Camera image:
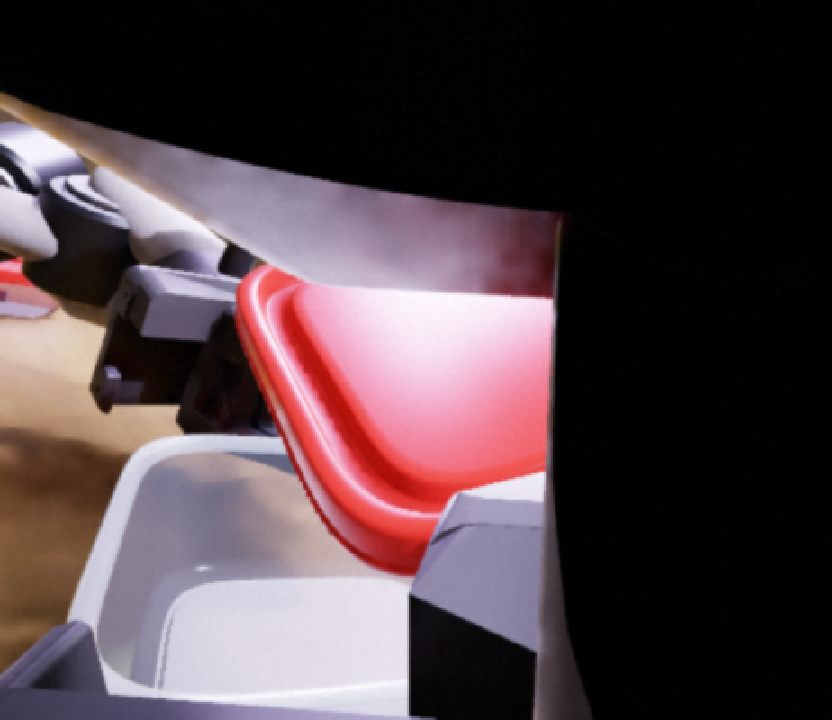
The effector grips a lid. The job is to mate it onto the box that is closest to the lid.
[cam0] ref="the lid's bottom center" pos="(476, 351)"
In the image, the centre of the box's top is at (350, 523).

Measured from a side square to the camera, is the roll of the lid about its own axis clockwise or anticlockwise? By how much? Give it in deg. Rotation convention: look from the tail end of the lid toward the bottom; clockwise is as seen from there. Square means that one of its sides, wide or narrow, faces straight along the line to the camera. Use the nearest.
Anticlockwise, 25°
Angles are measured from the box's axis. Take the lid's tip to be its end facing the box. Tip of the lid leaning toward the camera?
No
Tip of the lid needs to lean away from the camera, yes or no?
No
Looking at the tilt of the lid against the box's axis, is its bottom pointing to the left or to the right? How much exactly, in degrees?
Right, 12°
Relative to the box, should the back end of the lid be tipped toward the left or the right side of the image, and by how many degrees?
Toward the right side, 12 degrees
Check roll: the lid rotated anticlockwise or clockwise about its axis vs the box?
Anticlockwise
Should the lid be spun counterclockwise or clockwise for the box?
Clockwise
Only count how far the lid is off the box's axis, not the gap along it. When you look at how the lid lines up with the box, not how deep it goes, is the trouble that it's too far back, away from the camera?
Yes
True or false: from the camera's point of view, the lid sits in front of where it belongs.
False
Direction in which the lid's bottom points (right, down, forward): [-0.06, 0.85, 0.52]
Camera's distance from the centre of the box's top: 20.8 cm
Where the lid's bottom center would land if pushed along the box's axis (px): (442, 514)
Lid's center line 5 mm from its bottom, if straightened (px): (479, 335)
